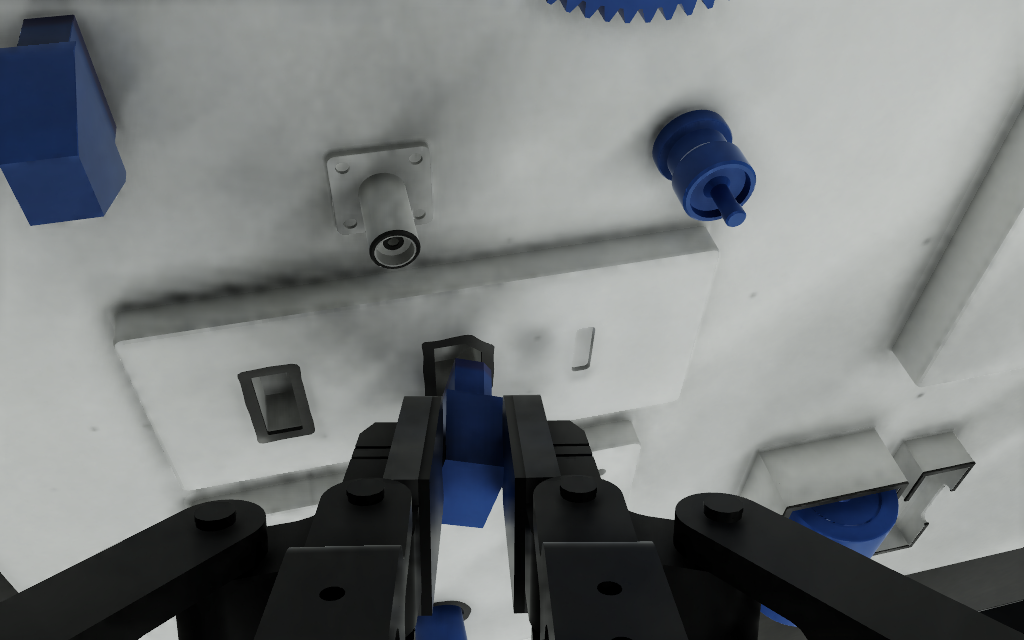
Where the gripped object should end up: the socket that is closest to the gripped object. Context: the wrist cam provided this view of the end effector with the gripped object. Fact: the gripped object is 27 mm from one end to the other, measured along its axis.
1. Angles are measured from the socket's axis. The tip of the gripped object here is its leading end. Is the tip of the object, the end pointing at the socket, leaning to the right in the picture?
Yes

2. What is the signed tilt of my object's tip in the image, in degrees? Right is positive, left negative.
11°

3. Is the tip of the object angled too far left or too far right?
Too far right

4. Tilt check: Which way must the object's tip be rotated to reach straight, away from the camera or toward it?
The tip must be rotated 4° toward the camera.

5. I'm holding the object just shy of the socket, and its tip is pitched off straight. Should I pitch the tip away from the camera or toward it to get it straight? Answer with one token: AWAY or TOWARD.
TOWARD
